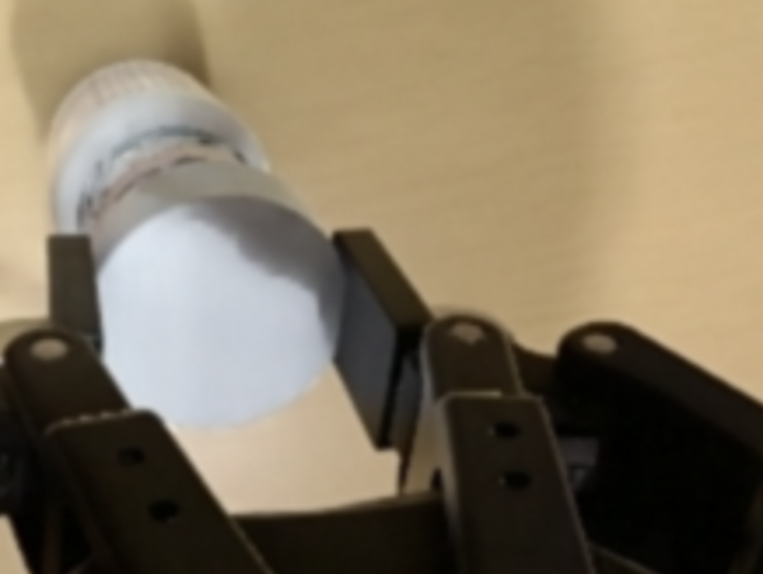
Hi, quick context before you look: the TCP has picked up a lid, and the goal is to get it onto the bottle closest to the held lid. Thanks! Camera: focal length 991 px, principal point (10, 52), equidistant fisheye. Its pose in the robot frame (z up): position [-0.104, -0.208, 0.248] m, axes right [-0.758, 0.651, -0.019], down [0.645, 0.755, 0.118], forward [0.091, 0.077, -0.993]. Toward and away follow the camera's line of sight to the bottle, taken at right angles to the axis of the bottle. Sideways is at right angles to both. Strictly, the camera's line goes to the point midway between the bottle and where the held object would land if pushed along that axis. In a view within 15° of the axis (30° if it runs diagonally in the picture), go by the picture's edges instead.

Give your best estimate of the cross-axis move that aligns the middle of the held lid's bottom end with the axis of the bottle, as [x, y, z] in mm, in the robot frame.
[0.2, -0.1, 0.0]
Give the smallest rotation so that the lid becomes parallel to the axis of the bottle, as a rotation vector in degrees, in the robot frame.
[3, -5, 0]
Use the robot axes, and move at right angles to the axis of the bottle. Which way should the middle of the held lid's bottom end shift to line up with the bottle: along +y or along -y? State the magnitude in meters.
0.000 m
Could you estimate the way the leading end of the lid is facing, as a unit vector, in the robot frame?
[-0.09, -0.06, -0.99]
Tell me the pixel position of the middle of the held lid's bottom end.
(206, 276)
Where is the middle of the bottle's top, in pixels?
(193, 252)
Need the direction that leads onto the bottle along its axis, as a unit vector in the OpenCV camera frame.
[0.02, -0.12, 0.99]
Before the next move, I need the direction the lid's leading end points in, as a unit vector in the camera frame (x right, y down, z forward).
[0.05, -0.22, 0.98]
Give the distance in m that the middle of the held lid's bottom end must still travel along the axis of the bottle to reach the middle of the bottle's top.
0.014 m
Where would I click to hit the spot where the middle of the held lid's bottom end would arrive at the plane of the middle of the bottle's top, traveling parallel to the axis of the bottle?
(194, 252)
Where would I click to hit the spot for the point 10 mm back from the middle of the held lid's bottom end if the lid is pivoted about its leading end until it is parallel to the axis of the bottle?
(216, 296)
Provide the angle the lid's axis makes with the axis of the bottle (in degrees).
6
